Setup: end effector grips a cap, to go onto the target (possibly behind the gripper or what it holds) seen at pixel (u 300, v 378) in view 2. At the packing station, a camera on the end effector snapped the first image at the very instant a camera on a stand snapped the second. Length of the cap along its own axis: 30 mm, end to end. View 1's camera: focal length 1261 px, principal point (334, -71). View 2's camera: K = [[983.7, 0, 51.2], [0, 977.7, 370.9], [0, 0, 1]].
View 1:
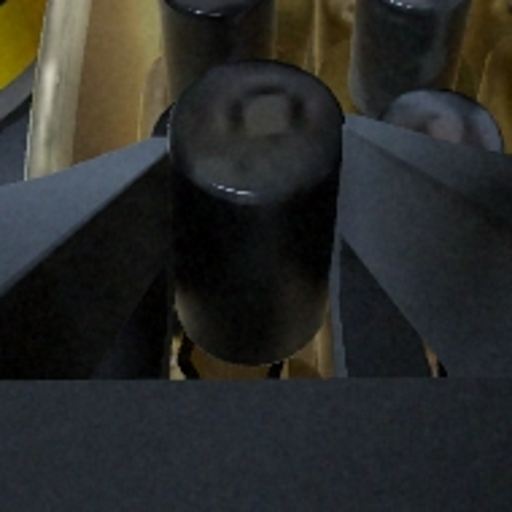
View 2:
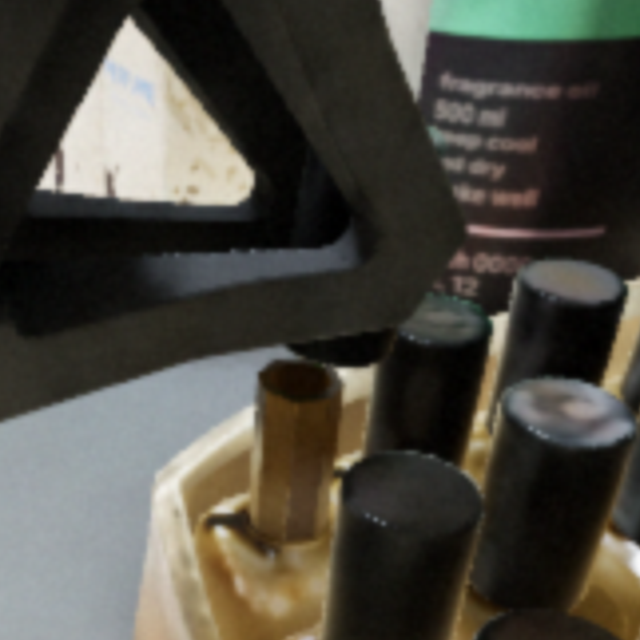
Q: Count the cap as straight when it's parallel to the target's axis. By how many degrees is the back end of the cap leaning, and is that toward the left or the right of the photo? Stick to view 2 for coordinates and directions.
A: 5°, toward the right.
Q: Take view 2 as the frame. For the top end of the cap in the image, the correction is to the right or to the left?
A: left
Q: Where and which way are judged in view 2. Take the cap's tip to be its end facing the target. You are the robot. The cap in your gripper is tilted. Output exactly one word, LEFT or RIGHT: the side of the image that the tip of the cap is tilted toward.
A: LEFT
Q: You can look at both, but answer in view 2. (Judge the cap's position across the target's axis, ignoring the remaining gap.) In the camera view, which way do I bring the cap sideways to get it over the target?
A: To the left
